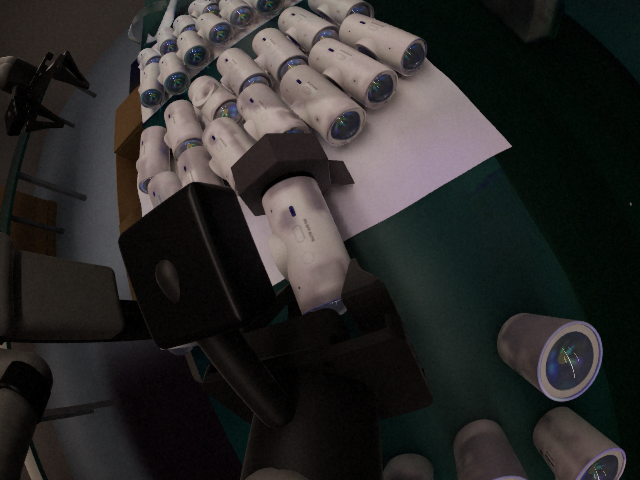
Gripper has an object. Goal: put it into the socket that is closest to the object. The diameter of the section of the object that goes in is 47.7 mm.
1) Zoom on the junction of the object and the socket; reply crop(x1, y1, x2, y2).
crop(160, 110, 420, 370)
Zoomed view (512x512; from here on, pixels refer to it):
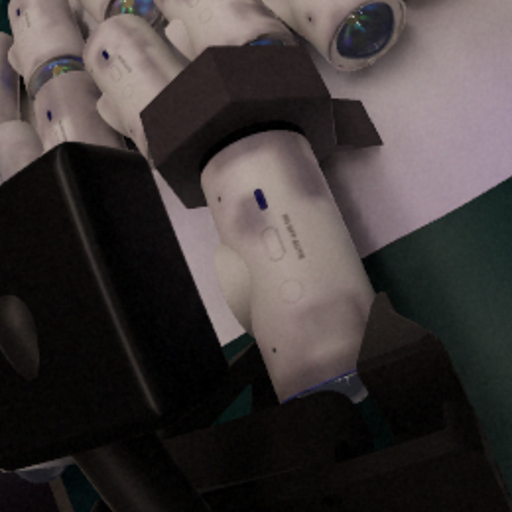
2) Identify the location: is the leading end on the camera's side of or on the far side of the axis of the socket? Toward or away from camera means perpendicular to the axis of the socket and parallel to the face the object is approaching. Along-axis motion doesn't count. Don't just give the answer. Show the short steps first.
Leading end at (254, 163), socket at (253, 157)
Gap along the axis ≈ 5.7 mm
Pushed straight in, it lands at (250, 152)
Its miss has a component of 5.0 px towards the camera
Scale that way ≈ 1.19 px/mm
Offset = 5.0 / 1.19 = 4.2 mm
Final answer: Camera's side
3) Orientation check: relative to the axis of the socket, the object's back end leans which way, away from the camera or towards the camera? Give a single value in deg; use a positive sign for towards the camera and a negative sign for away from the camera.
-1
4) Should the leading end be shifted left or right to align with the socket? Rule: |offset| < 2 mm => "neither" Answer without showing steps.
neither
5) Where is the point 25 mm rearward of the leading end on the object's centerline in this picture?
(275, 214)
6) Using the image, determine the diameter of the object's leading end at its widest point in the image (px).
114
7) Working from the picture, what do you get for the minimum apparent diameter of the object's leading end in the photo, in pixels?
54
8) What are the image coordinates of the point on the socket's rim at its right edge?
(306, 135)
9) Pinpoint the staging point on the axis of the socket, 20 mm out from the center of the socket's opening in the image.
(269, 195)
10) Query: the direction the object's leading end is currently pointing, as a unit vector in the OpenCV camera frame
[-0.36, -0.88, 0.30]
